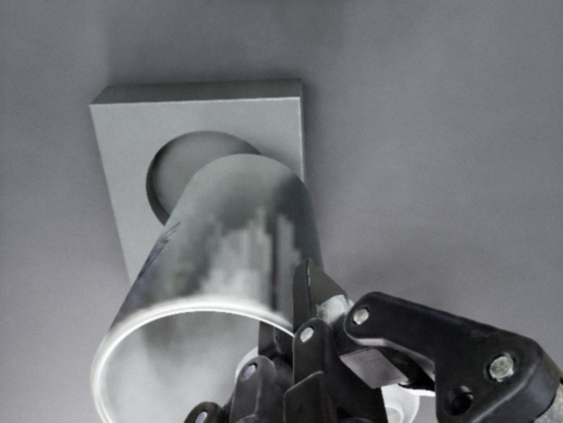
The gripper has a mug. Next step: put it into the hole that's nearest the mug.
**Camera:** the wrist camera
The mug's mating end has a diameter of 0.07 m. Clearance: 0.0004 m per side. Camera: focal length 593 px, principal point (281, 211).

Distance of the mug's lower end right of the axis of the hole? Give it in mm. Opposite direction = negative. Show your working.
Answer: Leading end at (247, 212), hole at (212, 193)
Gap along the axis ≈ 10.6 mm
Pushed straight in, it lands at (250, 202)
Its miss has a component of 38.9 px right
Scale that way ≈ 1.89 px/mm
Offset = 38.9 / 1.89 = 20.6 mm
Answer: 20.6

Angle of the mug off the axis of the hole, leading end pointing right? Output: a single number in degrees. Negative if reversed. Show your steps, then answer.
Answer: Leading end at (247, 212)
50 mm back along its center line: (238, 269)
If it were straight, that would be at (235, 269)
The difference has a component of 2.5 px right
At about 2.25 px/mm, that's 2.5 / 2.25 = 1.1 mm
Its tail end leans asin(1.1 / 50) = 1° that way, so its leading end points left
Answer: -1
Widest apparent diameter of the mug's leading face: 131 px
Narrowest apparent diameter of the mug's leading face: 112 px
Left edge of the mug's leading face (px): (183, 195)
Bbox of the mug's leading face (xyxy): [182, 152, 313, 266]
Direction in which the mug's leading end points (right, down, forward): [0.04, -0.50, 0.86]
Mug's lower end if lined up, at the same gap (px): (209, 202)
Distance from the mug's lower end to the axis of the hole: 20.6 mm
